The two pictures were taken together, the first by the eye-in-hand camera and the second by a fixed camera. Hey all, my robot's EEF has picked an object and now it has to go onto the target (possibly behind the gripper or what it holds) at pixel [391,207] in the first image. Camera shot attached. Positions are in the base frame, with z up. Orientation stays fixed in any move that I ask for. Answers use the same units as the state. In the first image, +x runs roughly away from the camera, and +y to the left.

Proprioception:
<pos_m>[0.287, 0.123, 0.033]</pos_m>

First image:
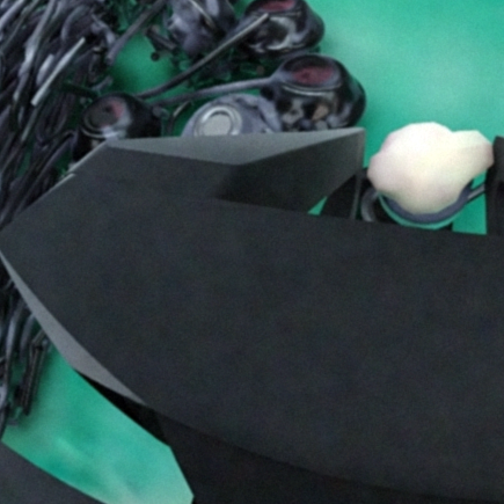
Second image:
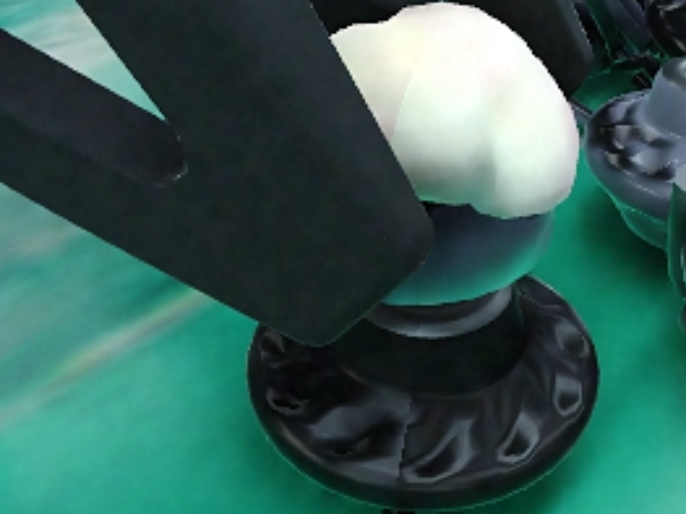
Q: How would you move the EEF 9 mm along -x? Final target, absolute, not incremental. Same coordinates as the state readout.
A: [0.278, 0.123, 0.033]
